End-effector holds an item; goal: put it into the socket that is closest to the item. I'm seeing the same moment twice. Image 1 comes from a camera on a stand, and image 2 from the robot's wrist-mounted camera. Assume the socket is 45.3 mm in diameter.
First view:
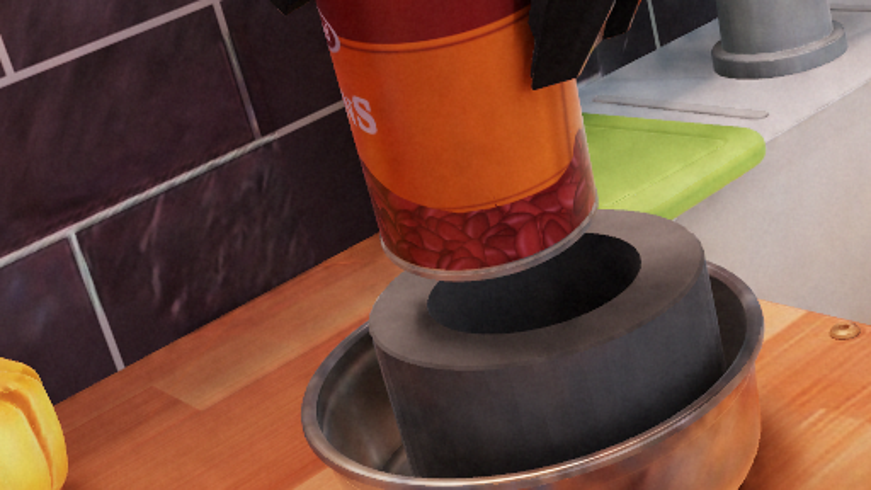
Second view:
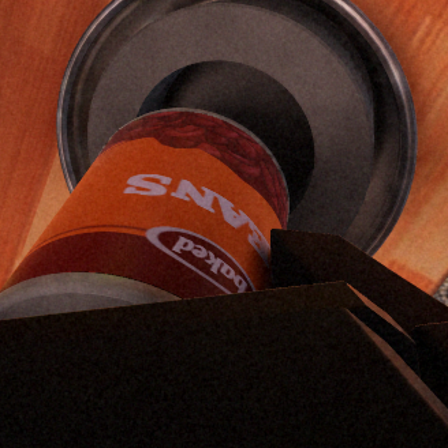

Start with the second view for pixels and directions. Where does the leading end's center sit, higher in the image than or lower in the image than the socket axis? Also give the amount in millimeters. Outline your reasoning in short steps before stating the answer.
Leading end at (187,200), socket at (218,153)
Gap along the axis ≈ 17.2 mm
Pushed straight in, it lands at (206,176)
Its miss has a component of 23.8 px down in the image
Scale that way ≈ 3.83 px/mm
Offset = 23.8 / 3.83 = 6.2 mm
Answer: 6.2 mm lower
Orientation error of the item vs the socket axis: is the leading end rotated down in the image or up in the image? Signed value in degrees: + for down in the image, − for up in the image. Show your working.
Leading end at (187,200)
30 mm back along its center line: (158,279)
If it were straight, that would be at (141,259)
The difference has a component of 18.9 px down in the image
At about 4.93 px/mm, that's 18.9 / 4.93 = 3.8 mm
Its rear end leans asin(3.8 / 30) = 7° that way, so its leading end points up in the image
Answer: -7
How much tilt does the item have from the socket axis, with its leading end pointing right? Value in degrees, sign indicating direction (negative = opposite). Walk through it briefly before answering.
Leading end at (187,200)
30 mm back along its center line: (158,279)
If it were straight, that would be at (141,259)
The difference has a component of 16.0 px right
At about 5.33 px/mm, that's 16.0 / 5.33 = 3.0 mm
Its rear end leans asin(3.0 / 30) = 6° that way, so its leading end points left
Answer: -6
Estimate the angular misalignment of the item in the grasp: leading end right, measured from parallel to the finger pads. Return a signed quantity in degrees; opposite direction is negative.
18
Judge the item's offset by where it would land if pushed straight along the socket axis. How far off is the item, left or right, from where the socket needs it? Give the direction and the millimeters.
2.8 mm left
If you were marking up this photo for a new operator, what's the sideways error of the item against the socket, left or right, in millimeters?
Left, 2.8 mm
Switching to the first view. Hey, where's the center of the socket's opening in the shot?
(532,280)
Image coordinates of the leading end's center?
(489,218)
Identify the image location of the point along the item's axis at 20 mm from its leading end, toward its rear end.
(469,132)
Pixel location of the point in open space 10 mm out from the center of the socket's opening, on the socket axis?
(522,237)
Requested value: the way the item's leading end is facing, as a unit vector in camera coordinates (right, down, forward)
[0.21, 0.83, 0.52]
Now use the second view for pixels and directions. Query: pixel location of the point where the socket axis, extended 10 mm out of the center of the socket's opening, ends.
(208,165)
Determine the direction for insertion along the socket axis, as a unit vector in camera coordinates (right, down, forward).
[0.34, -0.32, 0.88]
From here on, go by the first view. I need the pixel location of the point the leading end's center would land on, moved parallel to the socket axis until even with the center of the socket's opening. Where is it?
(508,294)
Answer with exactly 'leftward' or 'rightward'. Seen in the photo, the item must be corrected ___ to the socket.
rightward
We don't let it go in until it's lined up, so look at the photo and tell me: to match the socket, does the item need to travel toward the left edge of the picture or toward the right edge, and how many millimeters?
Toward the right edge, 5.6 mm
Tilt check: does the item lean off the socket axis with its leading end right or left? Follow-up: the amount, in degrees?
1° left
